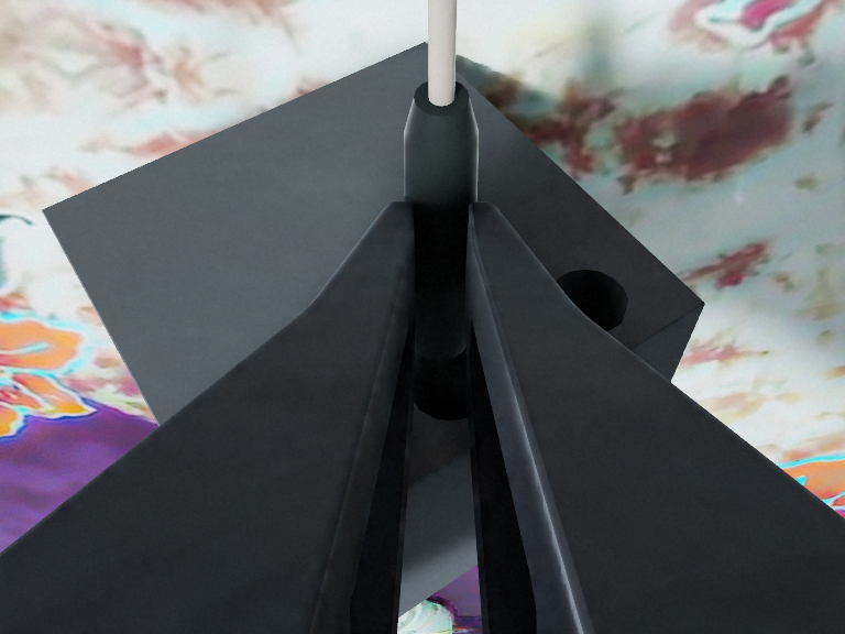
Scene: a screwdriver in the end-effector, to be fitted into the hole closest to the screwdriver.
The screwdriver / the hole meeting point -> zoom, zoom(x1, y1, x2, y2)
zoom(310, 150, 660, 500)
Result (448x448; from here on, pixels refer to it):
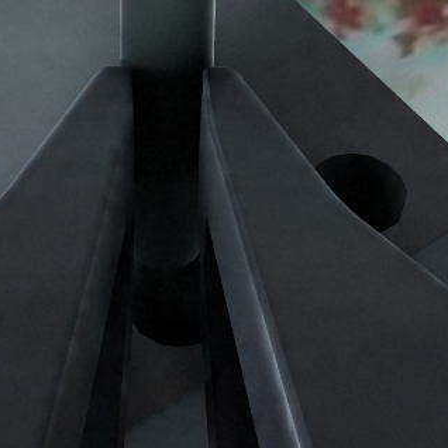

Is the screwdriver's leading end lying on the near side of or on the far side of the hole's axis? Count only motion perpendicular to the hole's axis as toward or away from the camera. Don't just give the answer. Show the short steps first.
Leading end at [165, 245], hole at [178, 298]
Gap along the axis ≈ 2.2 mm
Pushed straight in, it lands at [165, 254]
Its miss has a component of 44.0 px to the far side
Scale that way ≈ 7.03 px/mm
Offset = 44.0 / 7.03 = 6.3 mm
Final answer: far side

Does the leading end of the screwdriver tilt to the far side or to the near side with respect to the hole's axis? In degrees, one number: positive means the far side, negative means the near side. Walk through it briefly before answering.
If it were straight, the screwdriver would be seen about 33° from end-on
It's seen about 32° from end-on
Its rear end leans 33 - 32 = 1° to the near side, so its leading end points to the far side
Final answer: 1
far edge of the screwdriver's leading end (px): [165, 215]
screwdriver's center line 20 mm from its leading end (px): [165, 144]
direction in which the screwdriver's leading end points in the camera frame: [0.01, 0.56, 0.83]
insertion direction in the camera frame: [0.02, 0.57, 0.82]
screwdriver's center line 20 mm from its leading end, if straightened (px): [164, 141]
